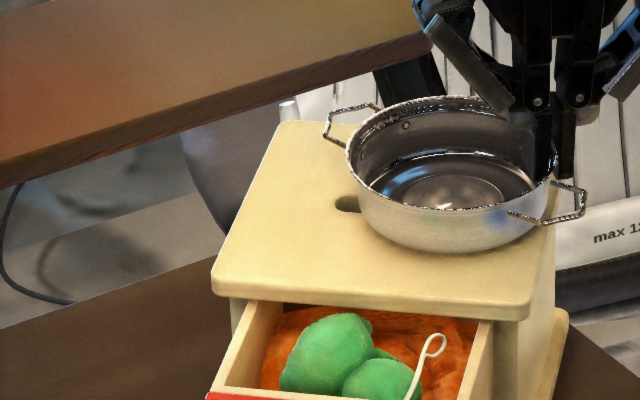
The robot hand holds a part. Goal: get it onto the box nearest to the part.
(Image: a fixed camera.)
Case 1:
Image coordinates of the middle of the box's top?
(396, 205)

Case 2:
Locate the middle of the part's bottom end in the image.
(452, 204)

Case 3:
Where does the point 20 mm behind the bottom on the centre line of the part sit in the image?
(452, 168)

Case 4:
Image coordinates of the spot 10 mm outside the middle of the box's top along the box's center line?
(396, 187)

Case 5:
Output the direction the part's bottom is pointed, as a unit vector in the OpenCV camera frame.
[0.04, 0.83, 0.55]

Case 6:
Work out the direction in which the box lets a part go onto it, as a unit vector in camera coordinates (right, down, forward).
[0.04, 0.86, 0.51]

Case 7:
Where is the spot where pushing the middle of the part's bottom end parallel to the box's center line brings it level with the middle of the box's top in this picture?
(452, 209)

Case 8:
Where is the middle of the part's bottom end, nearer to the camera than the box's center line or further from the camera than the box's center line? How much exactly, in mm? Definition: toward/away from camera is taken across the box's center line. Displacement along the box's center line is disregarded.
4.8 mm nearer

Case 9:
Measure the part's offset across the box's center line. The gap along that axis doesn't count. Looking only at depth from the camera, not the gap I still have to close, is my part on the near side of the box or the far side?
It's on the near side.

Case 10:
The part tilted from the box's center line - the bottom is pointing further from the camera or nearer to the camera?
Further

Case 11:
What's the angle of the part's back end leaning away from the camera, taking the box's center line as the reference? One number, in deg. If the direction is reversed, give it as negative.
-3

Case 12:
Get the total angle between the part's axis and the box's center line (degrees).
3
